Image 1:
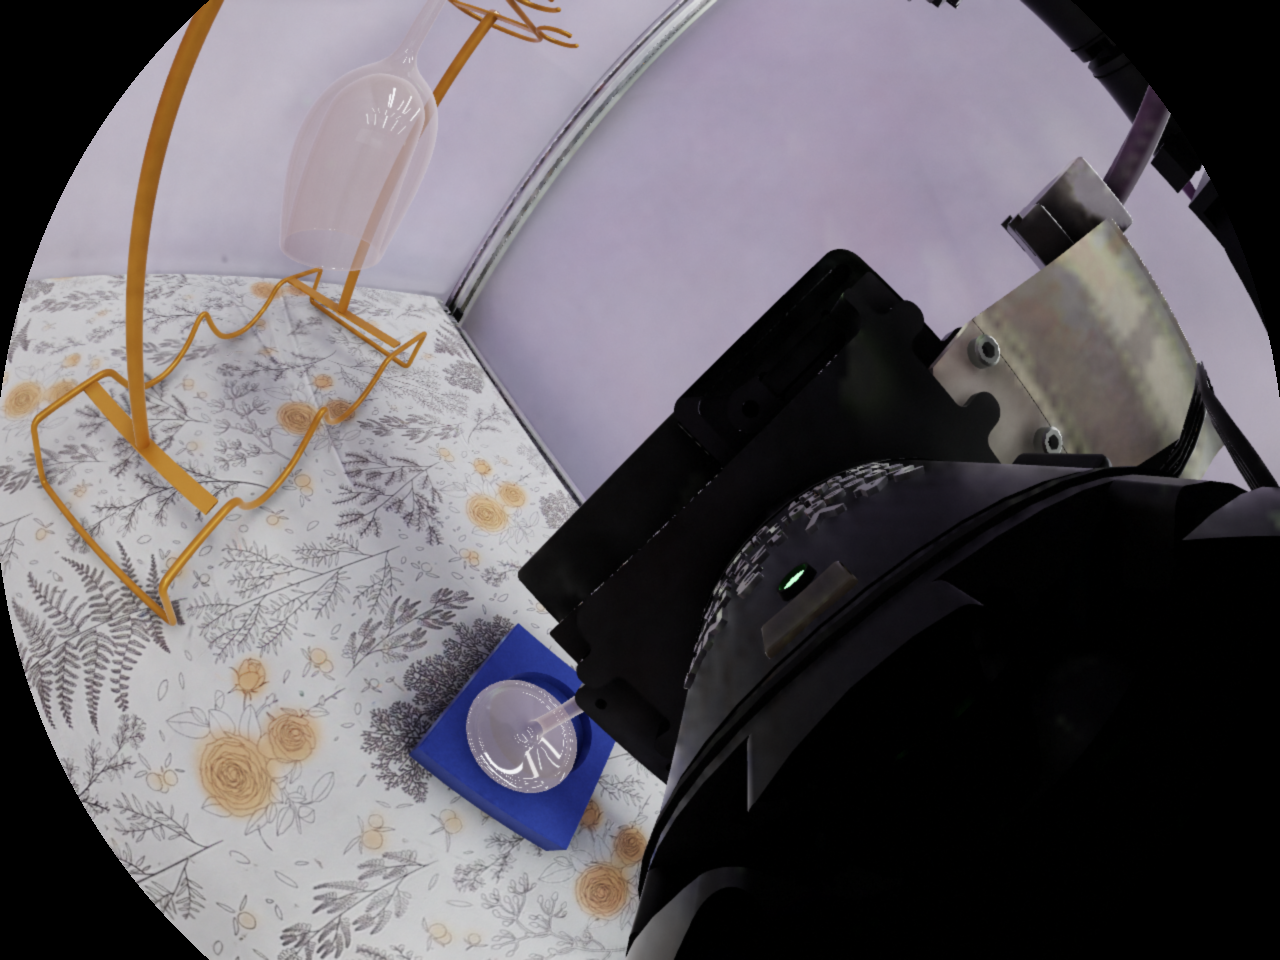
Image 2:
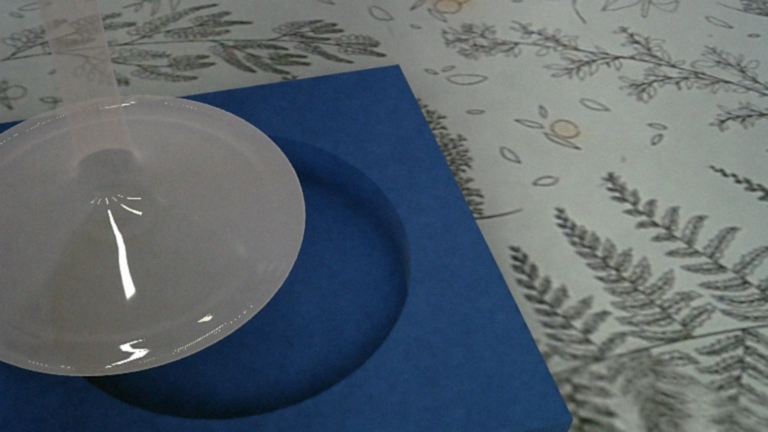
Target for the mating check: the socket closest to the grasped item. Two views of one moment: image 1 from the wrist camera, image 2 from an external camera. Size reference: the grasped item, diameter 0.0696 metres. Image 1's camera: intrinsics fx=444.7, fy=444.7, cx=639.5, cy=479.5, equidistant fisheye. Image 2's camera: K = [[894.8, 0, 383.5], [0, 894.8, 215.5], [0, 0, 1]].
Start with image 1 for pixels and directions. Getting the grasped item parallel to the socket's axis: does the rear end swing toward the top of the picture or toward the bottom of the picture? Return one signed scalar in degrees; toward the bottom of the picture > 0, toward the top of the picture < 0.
0

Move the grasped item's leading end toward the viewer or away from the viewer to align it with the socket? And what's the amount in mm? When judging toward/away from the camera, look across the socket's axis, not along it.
away, 20.4 mm

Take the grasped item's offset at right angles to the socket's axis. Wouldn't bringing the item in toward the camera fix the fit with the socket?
No
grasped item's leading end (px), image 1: (523, 735)
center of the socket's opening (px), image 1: (543, 723)
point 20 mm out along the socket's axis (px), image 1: (559, 715)
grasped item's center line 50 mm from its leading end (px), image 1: (566, 711)
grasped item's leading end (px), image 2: (121, 222)
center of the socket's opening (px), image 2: (229, 256)
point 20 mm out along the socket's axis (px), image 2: (220, 184)
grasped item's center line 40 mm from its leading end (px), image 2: (79, 50)
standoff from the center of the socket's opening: 6.1 mm
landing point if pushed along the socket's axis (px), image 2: (126, 243)
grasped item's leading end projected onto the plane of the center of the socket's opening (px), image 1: (518, 737)
